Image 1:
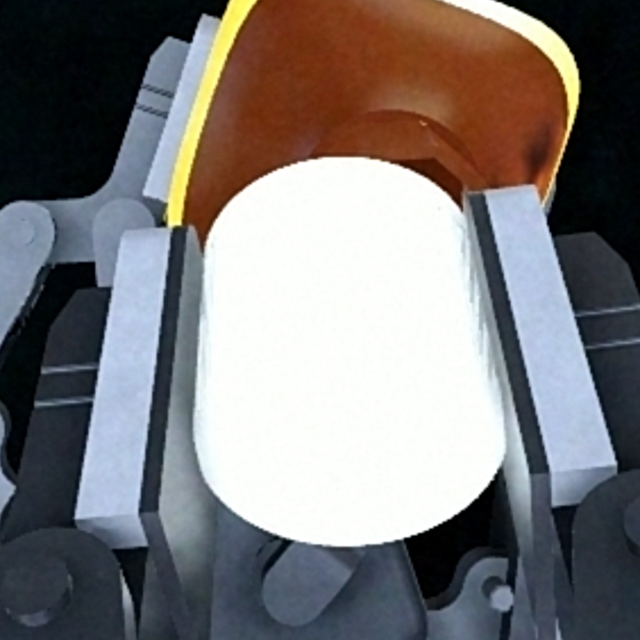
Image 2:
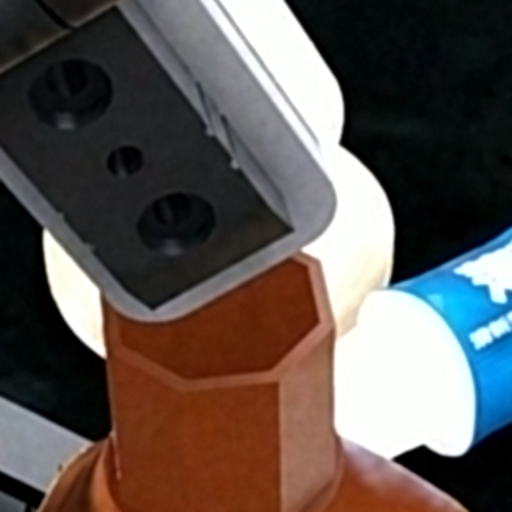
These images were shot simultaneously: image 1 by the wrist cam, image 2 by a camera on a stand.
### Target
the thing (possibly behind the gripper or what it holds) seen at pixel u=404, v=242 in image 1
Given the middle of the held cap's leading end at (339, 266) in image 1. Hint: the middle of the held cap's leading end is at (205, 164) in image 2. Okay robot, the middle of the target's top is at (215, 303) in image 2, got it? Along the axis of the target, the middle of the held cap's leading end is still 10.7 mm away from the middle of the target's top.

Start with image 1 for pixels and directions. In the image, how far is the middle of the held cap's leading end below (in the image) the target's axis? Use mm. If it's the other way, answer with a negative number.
0.2
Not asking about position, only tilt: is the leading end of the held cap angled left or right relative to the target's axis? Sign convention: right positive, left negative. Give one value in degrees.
-1
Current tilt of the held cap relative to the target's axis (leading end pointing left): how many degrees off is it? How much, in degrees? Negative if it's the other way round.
1
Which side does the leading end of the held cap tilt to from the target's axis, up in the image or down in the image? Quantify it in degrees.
Up, 27°
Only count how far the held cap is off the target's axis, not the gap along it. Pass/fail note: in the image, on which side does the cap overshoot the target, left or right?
Left
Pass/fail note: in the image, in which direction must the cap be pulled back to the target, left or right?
Right
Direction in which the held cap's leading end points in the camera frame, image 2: [0.45, 0.54, 0.71]
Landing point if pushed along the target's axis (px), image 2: (209, 248)
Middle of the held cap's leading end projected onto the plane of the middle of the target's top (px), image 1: (336, 243)
